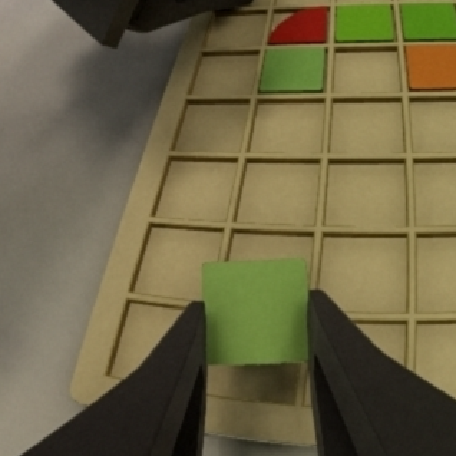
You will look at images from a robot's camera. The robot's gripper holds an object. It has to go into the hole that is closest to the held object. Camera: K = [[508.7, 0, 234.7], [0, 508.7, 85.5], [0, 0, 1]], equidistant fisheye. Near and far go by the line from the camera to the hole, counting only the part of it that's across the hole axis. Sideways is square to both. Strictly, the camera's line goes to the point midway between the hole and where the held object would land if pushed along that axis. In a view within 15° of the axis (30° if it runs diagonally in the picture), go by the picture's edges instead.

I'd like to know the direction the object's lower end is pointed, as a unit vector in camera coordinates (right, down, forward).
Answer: [0.10, 0.54, 0.83]

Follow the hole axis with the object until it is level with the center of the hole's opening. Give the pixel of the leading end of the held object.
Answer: (271, 342)

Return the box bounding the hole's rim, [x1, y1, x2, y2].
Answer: [198, 310, 304, 404]

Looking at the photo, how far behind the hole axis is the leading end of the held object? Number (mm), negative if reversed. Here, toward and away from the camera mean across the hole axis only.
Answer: 0.8

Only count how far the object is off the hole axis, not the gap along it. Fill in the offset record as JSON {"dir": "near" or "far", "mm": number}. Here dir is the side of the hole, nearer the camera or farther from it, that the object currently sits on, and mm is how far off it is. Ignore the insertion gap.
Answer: {"dir": "far", "mm": 0.8}

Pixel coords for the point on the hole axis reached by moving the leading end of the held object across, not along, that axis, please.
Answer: (233, 329)

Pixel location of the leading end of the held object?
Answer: (256, 313)

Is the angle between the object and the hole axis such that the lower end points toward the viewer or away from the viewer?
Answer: away

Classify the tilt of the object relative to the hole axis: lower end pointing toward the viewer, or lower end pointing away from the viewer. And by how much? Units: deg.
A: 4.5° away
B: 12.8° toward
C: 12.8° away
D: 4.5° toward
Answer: C

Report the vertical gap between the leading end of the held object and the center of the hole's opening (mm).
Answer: 26.7 mm

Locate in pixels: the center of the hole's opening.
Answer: (252, 356)

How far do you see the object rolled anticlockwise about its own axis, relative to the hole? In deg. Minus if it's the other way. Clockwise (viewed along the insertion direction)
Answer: 9.2
